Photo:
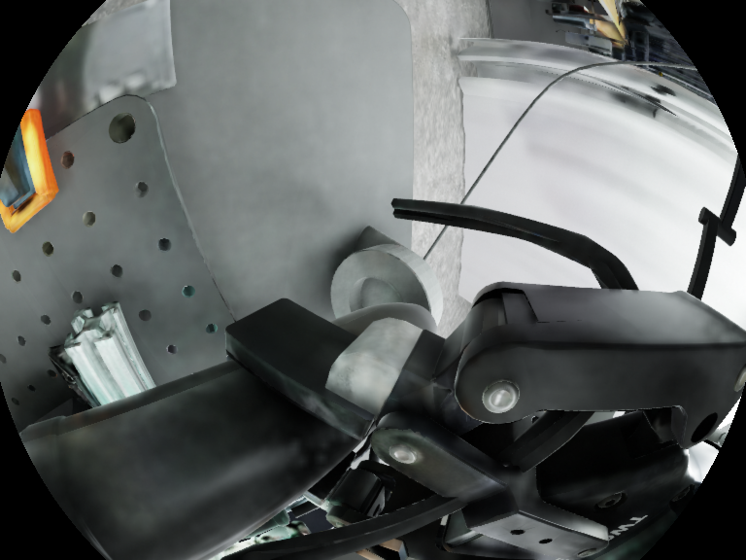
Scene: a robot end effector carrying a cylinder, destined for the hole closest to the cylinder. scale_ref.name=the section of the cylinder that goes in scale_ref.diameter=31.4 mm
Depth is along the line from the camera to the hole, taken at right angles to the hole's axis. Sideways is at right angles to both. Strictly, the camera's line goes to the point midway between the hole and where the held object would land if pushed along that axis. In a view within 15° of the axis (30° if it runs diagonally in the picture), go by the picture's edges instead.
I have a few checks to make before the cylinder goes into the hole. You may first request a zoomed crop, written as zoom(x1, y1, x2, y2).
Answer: zoom(90, 150, 500, 560)
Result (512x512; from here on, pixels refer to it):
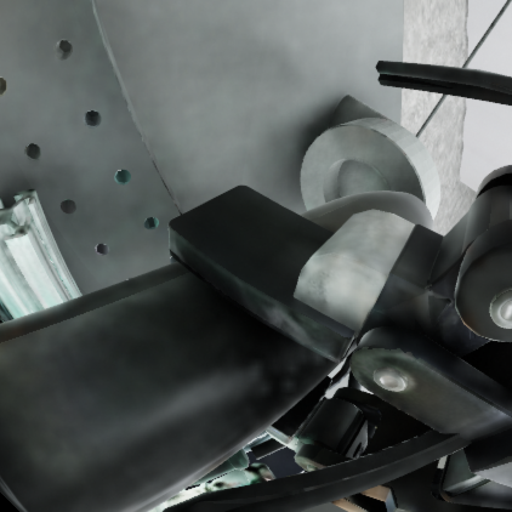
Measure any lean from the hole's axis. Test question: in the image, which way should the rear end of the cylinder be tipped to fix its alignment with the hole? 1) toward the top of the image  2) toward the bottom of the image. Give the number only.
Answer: 2
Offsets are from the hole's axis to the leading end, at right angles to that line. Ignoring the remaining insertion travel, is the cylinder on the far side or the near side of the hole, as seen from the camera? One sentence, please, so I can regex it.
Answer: It is on the near side.
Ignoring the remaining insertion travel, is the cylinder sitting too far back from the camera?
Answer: No.
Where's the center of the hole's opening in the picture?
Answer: (355, 197)
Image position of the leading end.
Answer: (405, 221)
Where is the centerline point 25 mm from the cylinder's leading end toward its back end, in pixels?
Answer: (374, 244)
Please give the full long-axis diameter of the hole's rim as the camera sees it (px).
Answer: 82 px
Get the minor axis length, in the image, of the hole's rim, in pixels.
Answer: 63 px
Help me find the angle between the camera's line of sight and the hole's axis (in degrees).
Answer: 39°
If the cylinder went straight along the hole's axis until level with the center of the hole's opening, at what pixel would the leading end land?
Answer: (411, 216)
